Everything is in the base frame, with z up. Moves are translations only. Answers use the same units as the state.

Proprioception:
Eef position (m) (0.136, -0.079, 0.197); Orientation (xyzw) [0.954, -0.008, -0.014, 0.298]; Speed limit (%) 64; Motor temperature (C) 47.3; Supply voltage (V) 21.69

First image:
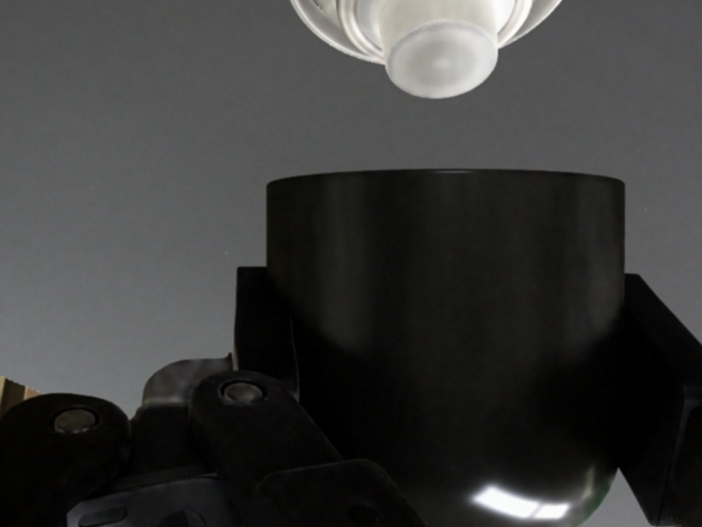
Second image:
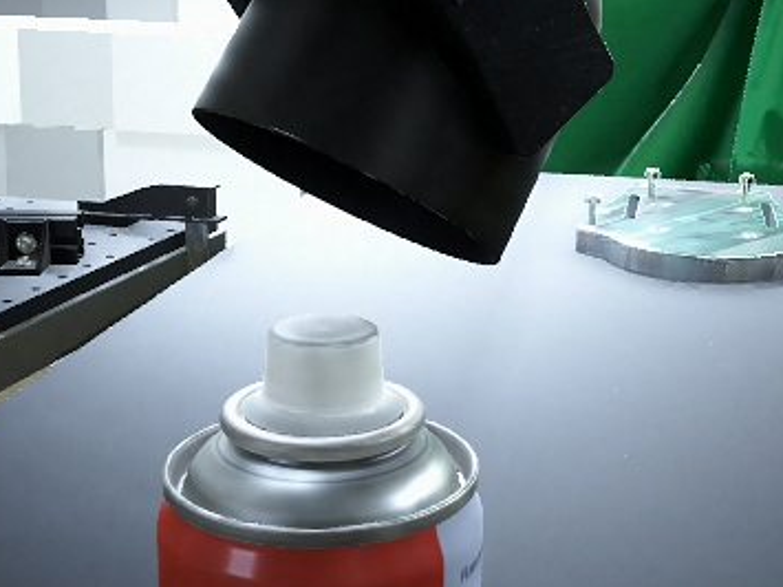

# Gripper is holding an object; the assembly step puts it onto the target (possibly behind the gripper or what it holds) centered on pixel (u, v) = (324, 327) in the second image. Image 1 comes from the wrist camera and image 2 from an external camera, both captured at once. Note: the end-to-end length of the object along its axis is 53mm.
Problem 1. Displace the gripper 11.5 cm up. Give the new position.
(0.136, -0.079, 0.312)

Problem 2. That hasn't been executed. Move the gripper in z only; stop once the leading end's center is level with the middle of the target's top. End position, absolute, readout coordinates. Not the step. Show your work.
Now at (0.136, -0.079, 0.197)
Move by (0.000, 0.000, -0.022)
x: 0.136 + 0.000 = 0.136
y: -0.079 + 0.000 = -0.079
z: 0.197 - 0.022 = 0.175
Final answer: (0.136, -0.079, 0.175)
